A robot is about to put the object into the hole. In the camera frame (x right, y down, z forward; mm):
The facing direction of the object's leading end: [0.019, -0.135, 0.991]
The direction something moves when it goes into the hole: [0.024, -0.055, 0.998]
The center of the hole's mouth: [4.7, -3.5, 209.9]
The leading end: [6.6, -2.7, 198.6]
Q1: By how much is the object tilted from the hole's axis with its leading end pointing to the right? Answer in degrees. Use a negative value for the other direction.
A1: 0
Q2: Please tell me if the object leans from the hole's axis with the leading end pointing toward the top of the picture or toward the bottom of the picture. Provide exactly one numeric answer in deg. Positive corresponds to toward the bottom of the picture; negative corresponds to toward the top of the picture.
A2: -5
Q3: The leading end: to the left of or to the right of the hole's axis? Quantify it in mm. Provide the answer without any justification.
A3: Right, 2.1 mm
